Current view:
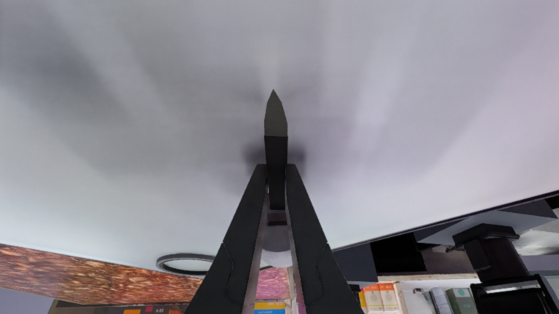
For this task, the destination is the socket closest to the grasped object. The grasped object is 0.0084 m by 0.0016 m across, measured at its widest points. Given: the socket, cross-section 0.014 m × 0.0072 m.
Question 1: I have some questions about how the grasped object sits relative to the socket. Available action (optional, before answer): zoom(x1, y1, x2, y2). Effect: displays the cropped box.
zoom(230, 150, 330, 250)
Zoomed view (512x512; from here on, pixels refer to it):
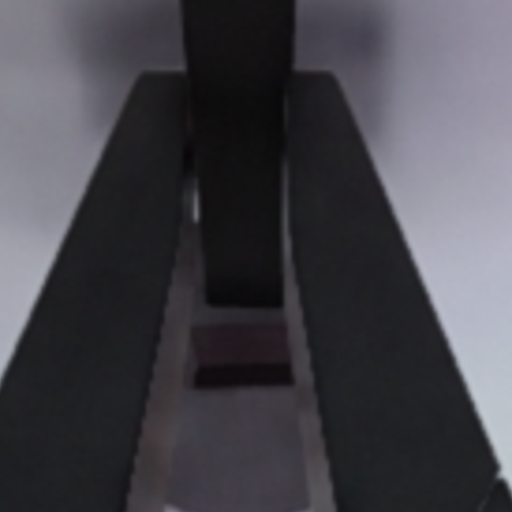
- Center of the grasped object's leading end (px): (245, 301)
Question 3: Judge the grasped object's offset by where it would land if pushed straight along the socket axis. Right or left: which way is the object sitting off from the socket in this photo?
right
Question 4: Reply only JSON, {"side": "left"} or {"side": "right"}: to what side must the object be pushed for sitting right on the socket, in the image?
{"side": "left"}
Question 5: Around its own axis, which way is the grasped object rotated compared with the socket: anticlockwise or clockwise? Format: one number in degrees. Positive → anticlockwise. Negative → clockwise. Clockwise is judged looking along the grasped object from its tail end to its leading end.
-2.8
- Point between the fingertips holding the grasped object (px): (225, 93)
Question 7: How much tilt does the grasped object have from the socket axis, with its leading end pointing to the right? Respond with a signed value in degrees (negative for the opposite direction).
-3.6
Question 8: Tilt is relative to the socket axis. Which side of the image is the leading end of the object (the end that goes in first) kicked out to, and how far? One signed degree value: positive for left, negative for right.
3.6°
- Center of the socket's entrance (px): (247, 354)
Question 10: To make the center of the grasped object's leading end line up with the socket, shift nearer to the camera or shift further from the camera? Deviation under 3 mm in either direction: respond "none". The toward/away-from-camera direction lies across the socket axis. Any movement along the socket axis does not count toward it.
Nearer
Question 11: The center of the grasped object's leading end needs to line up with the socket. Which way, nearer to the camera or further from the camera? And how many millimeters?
Nearer, 4.3 mm
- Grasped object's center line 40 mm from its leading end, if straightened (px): (208, 87)
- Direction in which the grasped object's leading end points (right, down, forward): [0.00, 0.59, 0.81]
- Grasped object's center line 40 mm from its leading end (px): (241, 91)
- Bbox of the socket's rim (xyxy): [180, 320, 315, 389]
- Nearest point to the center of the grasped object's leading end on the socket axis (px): (245, 340)
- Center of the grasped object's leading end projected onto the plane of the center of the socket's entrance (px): (247, 316)
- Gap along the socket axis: 3.8 mm
